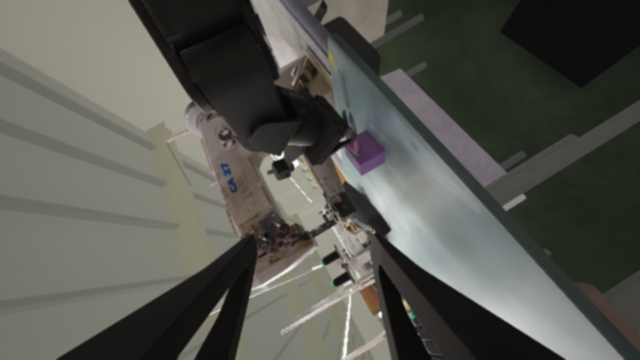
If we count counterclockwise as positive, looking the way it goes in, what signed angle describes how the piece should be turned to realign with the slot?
-14°
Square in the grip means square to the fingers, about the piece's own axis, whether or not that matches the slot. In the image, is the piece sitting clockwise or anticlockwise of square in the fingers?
anticlockwise
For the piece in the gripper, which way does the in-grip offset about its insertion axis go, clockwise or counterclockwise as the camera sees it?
counterclockwise
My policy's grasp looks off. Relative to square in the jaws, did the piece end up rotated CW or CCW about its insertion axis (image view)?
CCW
